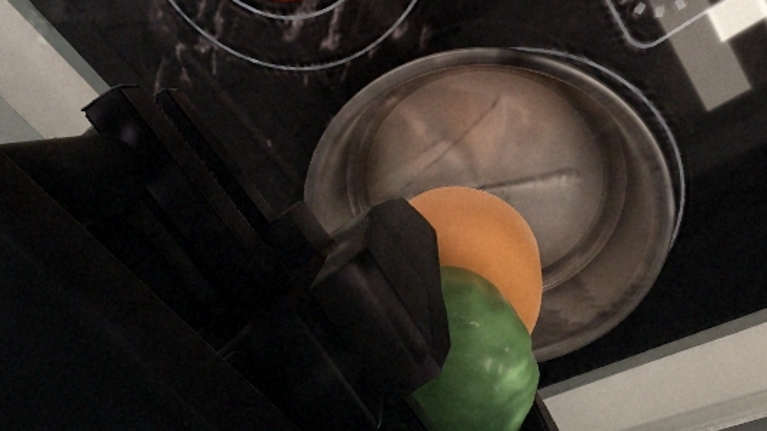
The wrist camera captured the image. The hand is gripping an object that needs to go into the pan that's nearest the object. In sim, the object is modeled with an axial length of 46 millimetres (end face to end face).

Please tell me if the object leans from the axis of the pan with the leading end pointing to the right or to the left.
right

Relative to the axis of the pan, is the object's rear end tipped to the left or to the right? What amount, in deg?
3° left

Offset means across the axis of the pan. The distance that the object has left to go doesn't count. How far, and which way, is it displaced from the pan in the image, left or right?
5.0 mm left

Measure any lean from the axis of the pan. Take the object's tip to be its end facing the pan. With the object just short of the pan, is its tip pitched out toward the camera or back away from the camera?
Back away from the camera

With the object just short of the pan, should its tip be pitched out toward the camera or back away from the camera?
Out toward the camera

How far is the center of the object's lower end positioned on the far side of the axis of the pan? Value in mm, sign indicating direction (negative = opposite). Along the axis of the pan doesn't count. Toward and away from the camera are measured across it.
-0.4

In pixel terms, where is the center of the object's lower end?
(459, 258)

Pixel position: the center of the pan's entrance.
(480, 234)

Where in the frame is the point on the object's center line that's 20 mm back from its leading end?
(448, 304)

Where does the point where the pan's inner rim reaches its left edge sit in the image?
(318, 222)

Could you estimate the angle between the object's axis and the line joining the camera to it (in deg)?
28

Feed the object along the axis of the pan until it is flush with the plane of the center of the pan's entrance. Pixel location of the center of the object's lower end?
(461, 231)

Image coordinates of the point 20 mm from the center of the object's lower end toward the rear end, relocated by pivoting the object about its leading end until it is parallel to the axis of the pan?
(453, 316)
